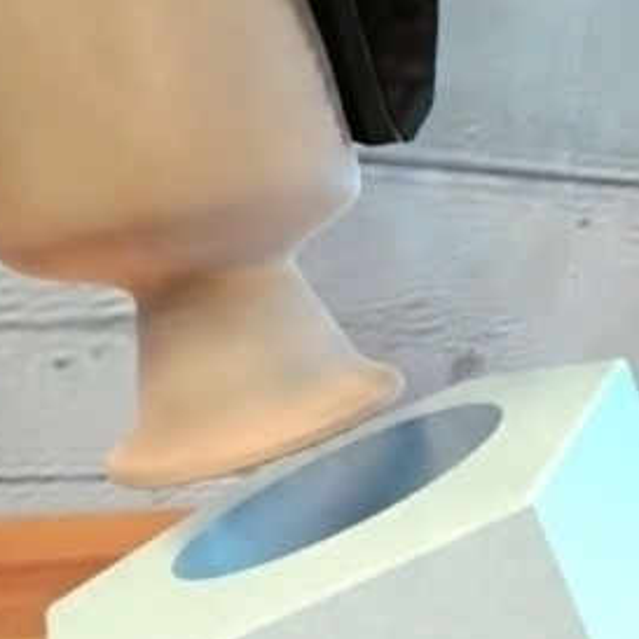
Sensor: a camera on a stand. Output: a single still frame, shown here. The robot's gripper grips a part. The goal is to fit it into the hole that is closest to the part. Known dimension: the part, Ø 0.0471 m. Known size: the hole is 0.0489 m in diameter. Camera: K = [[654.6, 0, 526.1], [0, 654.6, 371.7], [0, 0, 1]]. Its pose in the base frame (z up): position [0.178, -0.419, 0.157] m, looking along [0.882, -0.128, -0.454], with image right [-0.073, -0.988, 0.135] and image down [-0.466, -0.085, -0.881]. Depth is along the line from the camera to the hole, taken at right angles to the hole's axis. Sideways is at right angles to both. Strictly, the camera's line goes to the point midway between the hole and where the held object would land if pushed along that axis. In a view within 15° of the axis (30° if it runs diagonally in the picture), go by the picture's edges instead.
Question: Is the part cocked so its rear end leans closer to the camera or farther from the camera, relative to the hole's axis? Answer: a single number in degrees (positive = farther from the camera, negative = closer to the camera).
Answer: -7
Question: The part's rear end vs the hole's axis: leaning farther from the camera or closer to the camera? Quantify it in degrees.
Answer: Closer, 7°
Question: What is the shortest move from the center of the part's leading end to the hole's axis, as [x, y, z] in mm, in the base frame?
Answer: [-5.2, -8.1, 6.4]
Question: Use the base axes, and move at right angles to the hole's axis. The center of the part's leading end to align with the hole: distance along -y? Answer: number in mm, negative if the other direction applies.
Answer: 8.1
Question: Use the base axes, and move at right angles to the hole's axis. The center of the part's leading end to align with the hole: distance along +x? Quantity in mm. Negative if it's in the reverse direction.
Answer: -5.2
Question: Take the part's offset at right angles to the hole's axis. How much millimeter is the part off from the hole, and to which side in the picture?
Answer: 6.7 mm to the left
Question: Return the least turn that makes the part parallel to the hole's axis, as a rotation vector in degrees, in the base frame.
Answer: [-9, 4, 1]
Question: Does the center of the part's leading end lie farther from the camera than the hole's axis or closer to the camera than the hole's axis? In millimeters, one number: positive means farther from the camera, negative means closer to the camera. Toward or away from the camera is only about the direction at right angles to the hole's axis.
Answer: 9.4
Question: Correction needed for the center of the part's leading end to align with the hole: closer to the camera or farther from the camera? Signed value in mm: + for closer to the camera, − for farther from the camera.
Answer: 9.4
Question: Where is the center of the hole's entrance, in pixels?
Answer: x=346, y=476
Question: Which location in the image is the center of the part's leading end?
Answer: x=267, y=424
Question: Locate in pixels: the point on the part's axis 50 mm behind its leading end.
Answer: x=146, y=76
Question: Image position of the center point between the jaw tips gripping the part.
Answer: x=182, y=177
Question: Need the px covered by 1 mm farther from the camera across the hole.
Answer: 1.5
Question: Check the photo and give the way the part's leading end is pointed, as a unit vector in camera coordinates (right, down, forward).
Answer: [0.22, 0.94, 0.25]
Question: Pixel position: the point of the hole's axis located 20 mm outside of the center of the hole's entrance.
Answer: x=285, y=349
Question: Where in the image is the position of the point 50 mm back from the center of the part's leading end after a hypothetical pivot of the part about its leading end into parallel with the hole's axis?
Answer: x=105, y=99
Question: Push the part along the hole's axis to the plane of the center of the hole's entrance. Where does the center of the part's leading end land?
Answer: x=298, y=486
